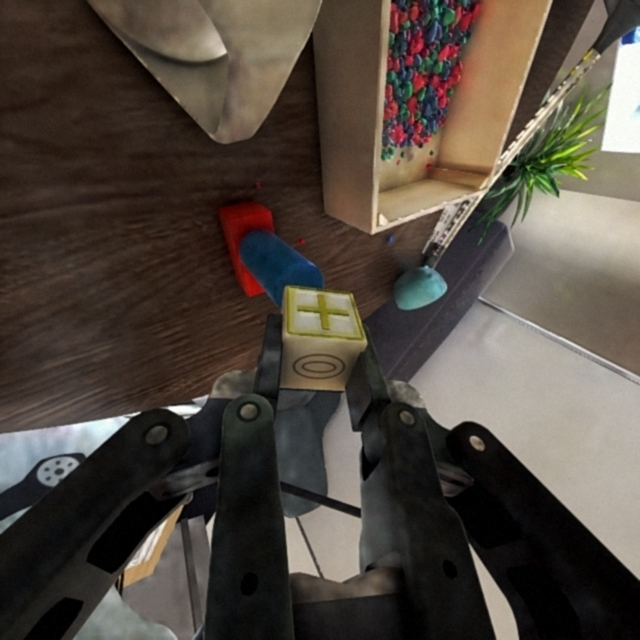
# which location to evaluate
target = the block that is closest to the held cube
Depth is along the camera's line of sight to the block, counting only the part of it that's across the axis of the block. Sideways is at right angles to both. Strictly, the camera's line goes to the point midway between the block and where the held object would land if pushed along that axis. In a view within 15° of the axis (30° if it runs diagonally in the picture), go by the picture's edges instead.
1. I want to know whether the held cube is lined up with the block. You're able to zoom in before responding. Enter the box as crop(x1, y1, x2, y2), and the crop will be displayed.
crop(190, 220, 370, 400)
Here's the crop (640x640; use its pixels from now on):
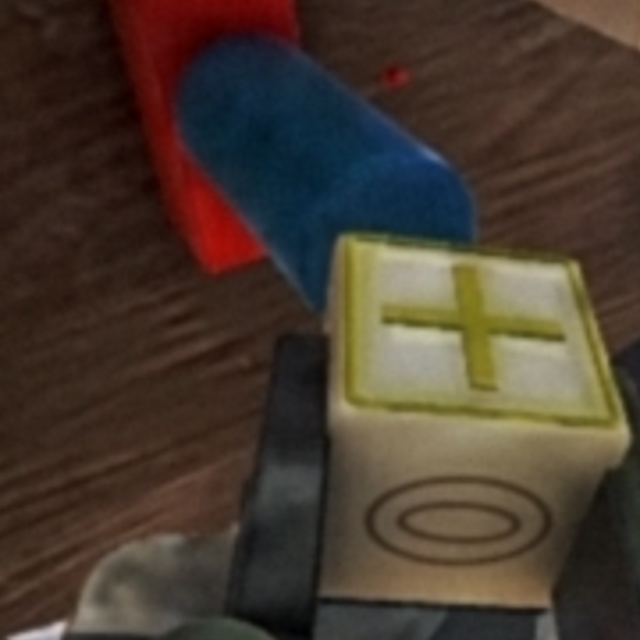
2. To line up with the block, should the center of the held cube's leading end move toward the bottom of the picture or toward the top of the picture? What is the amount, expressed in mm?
up, 4.3 mm
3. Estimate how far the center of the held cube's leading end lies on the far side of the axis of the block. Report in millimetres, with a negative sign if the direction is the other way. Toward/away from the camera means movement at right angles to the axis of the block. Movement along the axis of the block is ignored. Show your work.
Leading end at (437, 337), block at (394, 251)
Gap along the axis ≈ 21.5 mm
Pushed straight on, it lands at (363, 260)
Its miss has a component of 15.2 px nearer to the camera
Scale that way ≈ 5.29 px/mm
Offset = 15.2 / 5.29 = 2.9 mm
So: -2.9
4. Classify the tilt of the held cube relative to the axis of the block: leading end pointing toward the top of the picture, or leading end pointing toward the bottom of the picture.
up
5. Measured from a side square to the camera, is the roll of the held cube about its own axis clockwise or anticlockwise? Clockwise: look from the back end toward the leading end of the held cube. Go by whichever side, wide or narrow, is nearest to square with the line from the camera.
clockwise
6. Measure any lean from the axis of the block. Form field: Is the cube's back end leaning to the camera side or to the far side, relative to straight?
The back end leans 15° to the camera side.
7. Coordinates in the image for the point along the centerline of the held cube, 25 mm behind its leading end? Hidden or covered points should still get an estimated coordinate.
(448, 484)
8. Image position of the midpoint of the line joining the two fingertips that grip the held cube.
(445, 407)
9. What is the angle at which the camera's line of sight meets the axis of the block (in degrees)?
40°
